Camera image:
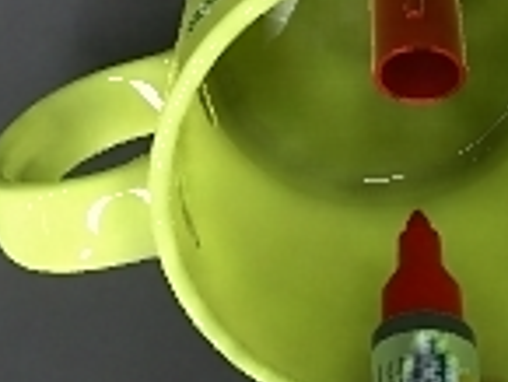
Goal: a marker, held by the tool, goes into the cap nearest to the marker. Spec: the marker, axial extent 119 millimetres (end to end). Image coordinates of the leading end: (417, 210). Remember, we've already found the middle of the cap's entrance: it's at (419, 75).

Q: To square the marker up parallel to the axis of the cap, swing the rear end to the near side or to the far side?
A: far side
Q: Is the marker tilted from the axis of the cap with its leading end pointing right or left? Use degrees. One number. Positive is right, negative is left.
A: 0
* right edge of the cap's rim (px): (459, 74)
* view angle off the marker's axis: 54°
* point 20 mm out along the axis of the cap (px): (424, 158)
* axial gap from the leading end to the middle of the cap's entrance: 30.0 mm
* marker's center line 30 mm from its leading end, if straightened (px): (423, 358)
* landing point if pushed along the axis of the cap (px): (411, 83)
